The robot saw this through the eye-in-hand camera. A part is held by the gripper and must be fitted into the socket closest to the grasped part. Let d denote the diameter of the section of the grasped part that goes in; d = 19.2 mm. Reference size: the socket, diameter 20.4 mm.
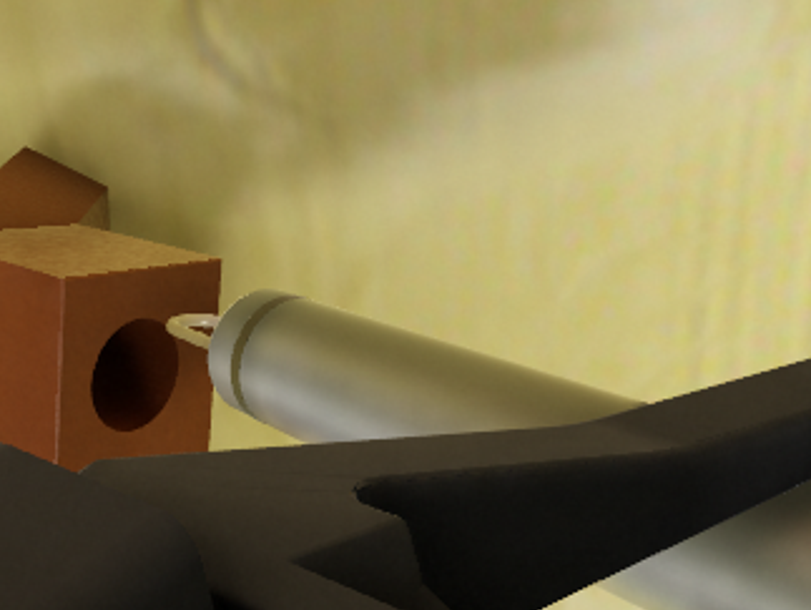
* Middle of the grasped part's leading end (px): [183, 319]
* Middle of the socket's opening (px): [136, 375]
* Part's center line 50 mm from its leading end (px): [392, 402]
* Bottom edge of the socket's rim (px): [117, 431]
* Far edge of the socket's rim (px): [174, 386]
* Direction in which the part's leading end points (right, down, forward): [-0.58, -0.17, 0.80]
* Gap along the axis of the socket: 9.1 mm
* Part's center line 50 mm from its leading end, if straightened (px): [443, 397]
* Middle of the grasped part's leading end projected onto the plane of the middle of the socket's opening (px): [146, 308]

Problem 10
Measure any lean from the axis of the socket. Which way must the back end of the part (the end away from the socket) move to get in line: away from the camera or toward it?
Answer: Away from the camera

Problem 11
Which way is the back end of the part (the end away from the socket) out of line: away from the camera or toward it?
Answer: Toward it

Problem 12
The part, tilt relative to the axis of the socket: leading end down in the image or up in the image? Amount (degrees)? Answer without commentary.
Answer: Up, 3 degrees

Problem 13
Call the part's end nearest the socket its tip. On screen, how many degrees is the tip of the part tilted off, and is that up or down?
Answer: 3°, up
